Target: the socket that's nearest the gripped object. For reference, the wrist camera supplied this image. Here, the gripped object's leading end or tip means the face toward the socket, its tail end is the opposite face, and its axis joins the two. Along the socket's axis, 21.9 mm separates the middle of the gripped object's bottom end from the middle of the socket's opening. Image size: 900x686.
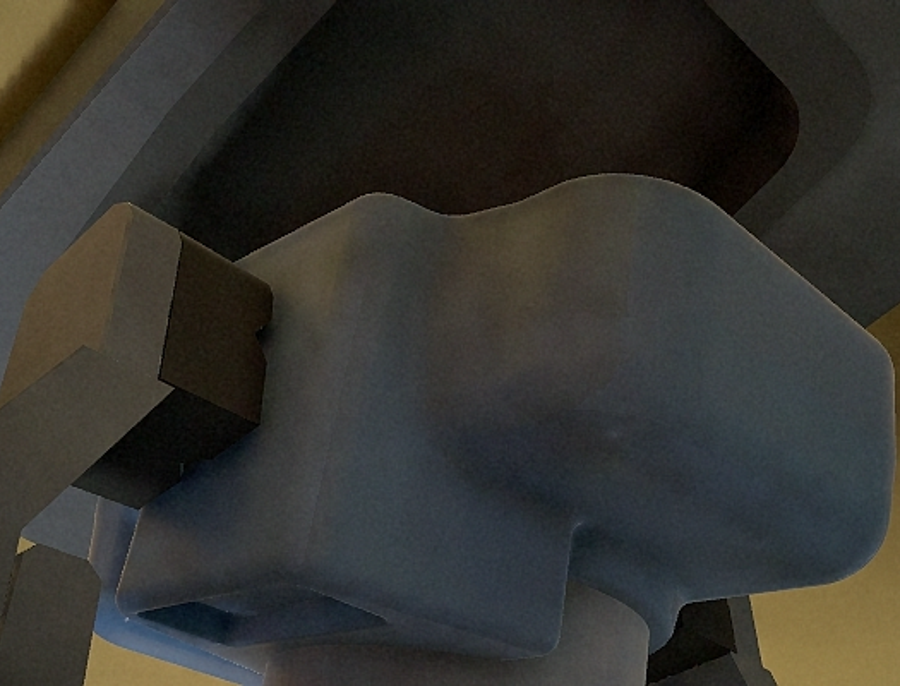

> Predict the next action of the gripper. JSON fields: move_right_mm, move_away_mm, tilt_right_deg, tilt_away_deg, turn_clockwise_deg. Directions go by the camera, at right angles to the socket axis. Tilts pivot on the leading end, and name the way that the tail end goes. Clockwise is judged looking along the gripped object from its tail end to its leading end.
{"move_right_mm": -0.8, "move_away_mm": 0.4, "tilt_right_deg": 16, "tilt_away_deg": -21, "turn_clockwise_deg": 0}
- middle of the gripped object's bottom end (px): [451, 356]
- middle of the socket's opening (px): [429, 244]
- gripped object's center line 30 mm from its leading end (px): [402, 627]
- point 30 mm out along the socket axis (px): [451, 410]
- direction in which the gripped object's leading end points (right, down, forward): [0.14, -0.87, 0.47]
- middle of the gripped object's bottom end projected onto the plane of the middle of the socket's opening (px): [435, 240]
